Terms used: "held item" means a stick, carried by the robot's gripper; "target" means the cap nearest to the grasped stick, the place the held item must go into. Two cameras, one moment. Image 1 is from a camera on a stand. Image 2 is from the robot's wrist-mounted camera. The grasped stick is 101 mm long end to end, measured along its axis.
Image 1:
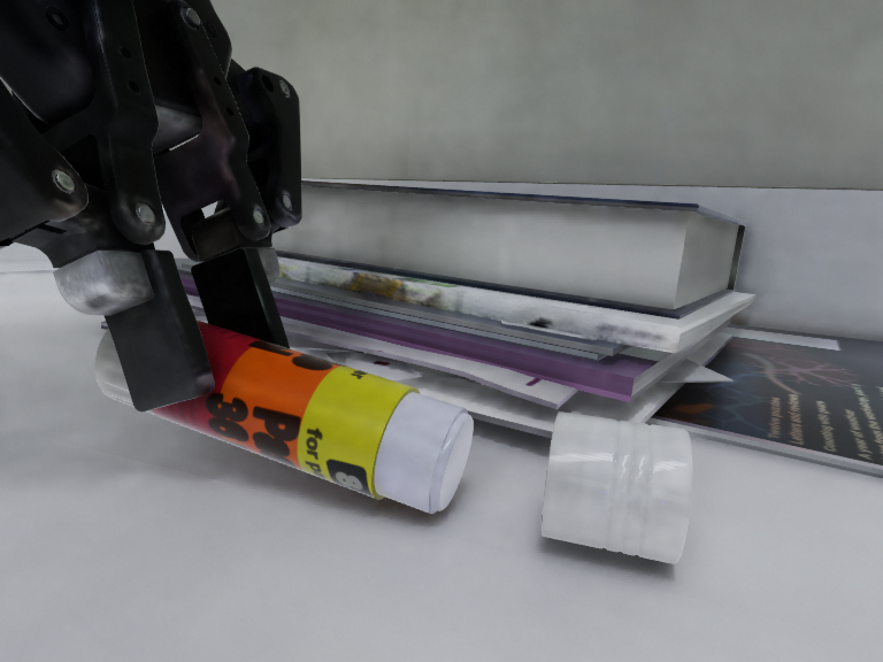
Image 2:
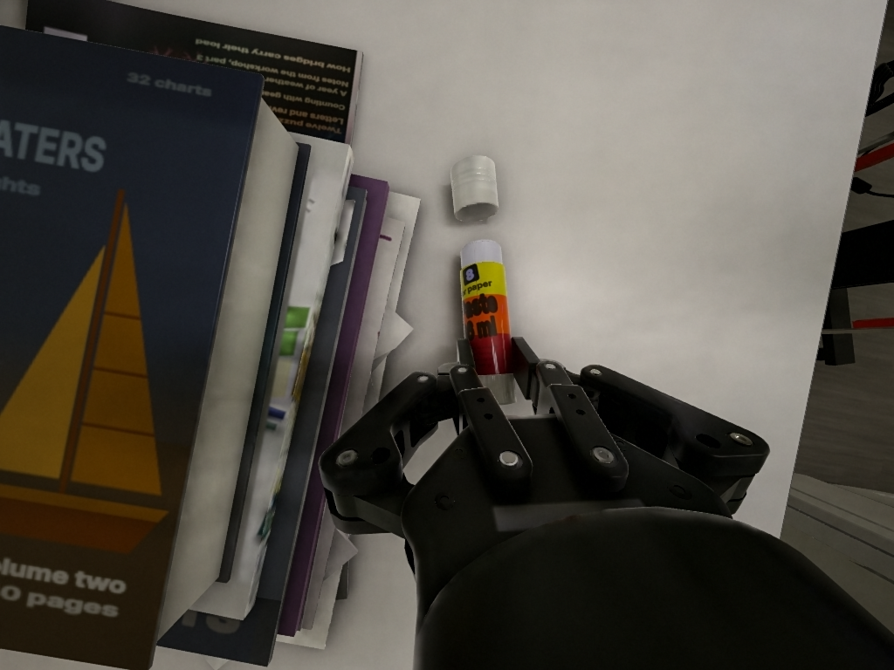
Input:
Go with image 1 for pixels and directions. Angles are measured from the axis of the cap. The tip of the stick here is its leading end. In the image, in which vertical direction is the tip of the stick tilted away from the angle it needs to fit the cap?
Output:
Down

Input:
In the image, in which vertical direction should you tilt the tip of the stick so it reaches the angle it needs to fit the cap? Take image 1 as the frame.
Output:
Up

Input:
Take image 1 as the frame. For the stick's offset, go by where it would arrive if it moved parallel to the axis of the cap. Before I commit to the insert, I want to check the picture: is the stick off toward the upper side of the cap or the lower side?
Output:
It's off toward the lower side in the picture.
